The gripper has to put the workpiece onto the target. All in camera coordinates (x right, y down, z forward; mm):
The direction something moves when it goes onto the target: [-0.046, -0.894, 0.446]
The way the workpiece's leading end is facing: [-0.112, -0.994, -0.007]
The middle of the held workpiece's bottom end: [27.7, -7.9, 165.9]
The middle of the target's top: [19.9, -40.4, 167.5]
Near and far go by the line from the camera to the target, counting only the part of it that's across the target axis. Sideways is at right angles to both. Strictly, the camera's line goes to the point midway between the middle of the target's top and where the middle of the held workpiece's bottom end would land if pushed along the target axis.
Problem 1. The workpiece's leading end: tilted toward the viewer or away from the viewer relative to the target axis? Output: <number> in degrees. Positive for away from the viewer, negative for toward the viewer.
-27
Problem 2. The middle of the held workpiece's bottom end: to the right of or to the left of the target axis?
right
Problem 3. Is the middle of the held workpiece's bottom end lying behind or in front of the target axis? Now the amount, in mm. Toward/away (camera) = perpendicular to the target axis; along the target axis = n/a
behind, 14 mm
